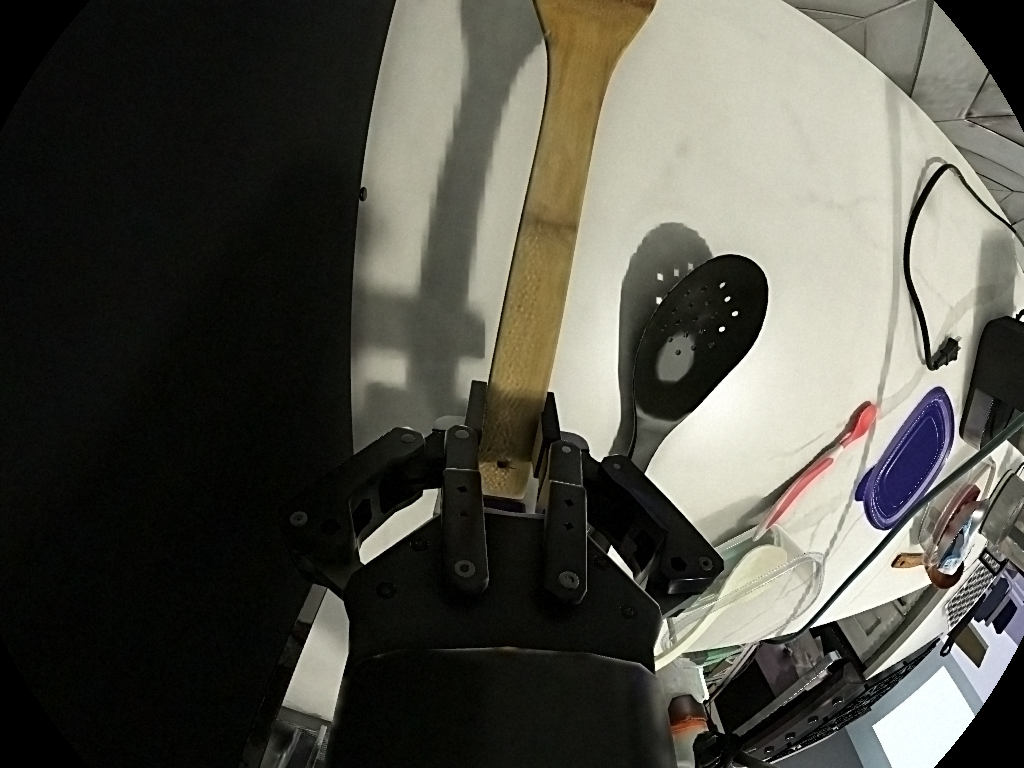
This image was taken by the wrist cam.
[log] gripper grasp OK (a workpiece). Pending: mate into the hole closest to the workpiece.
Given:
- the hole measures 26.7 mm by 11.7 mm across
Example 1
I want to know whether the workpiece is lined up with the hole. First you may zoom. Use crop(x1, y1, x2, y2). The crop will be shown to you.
crop(370, 320, 620, 570)
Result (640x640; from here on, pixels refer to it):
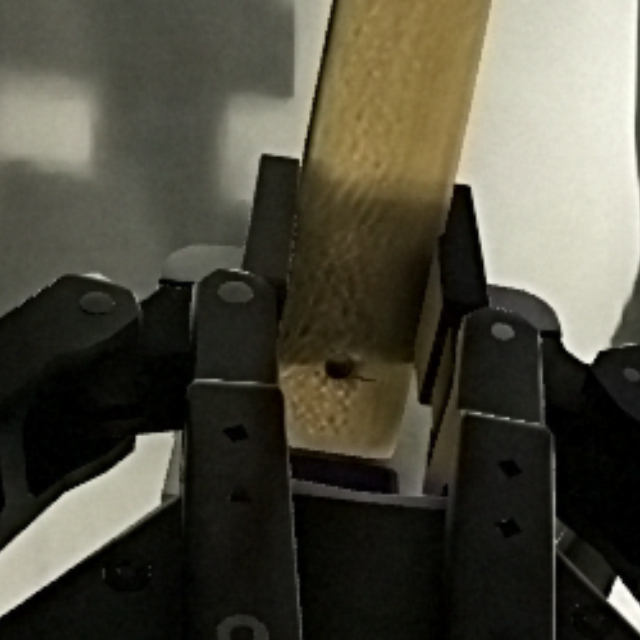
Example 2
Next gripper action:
Swing the workpiece's back end 3 deg toward the camera, pivoting on its leading end. Shift the workpiece 8.7 mm toward the camera. Then slide it straight in.
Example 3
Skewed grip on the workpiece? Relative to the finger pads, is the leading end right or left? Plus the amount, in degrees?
Left, 1 deg
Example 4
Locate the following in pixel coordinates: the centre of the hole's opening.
(317, 479)
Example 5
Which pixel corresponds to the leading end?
(324, 440)
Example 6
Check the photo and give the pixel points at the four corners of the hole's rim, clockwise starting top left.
(246, 448), (390, 469), (392, 510), (240, 489)
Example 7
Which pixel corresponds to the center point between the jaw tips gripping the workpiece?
(358, 216)
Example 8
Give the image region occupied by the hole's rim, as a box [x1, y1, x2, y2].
[240, 448, 392, 510]
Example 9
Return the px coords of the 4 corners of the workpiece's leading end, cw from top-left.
(259, 416), (388, 434), (392, 463), (256, 446)
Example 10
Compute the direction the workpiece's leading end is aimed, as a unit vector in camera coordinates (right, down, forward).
[-0.18, 0.93, 0.31]
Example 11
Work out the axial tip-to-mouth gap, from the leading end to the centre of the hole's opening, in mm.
2.6 mm
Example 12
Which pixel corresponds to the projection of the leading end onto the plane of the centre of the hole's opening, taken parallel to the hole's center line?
(322, 451)
